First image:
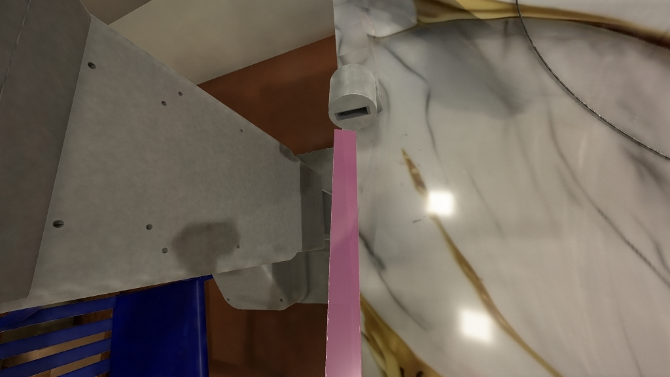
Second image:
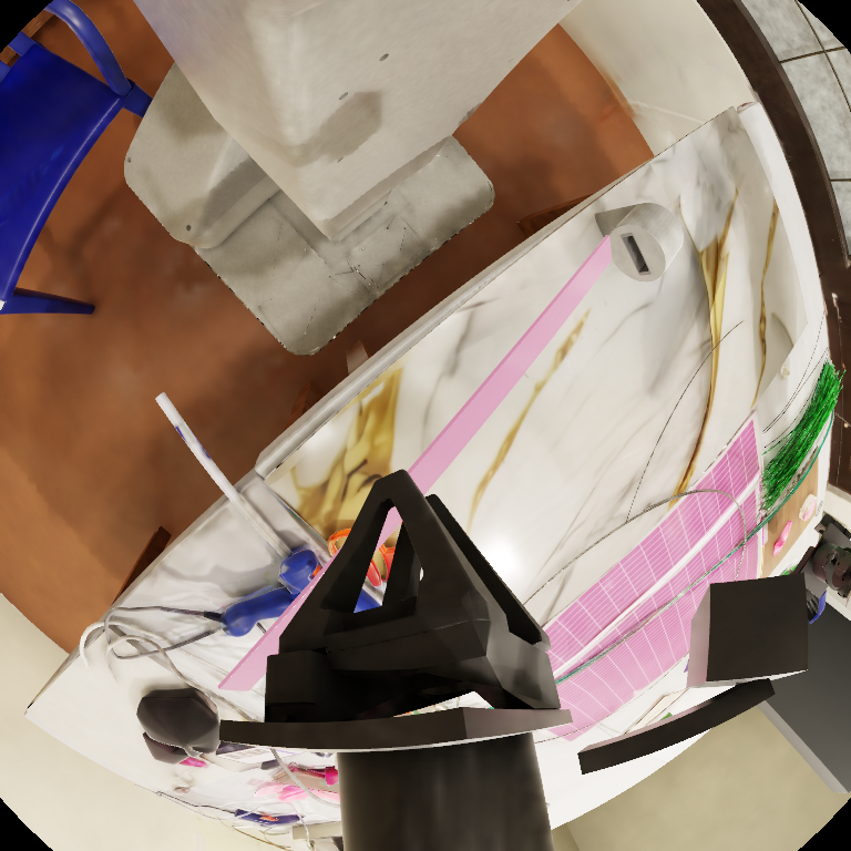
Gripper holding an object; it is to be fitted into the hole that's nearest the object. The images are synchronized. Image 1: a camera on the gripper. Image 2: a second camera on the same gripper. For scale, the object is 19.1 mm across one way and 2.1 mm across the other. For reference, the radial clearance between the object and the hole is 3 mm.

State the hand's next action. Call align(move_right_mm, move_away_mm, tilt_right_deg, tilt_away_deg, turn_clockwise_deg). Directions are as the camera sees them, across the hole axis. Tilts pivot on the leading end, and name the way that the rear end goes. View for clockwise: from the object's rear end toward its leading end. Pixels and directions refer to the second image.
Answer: align(14.8, -6.5, -3, 2, -26)

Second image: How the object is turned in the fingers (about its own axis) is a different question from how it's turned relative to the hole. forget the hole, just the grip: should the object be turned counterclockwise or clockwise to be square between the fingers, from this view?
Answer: counterclockwise

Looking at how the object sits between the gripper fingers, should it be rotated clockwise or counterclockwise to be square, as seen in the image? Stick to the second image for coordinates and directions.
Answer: Counterclockwise
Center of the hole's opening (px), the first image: (352, 113)
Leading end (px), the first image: (345, 130)
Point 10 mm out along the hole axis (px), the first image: (352, 122)
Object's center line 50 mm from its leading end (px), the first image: (344, 177)
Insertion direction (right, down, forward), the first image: [0.03, -0.89, 0.45]
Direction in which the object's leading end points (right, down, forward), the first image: [0.03, -0.86, 0.50]
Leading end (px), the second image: (609, 247)
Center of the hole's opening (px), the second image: (635, 254)
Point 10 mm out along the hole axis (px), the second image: (629, 262)
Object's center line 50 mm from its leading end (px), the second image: (574, 292)
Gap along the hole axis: 5 mm
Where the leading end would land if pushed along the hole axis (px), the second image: (613, 243)
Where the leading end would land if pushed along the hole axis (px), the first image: (345, 126)
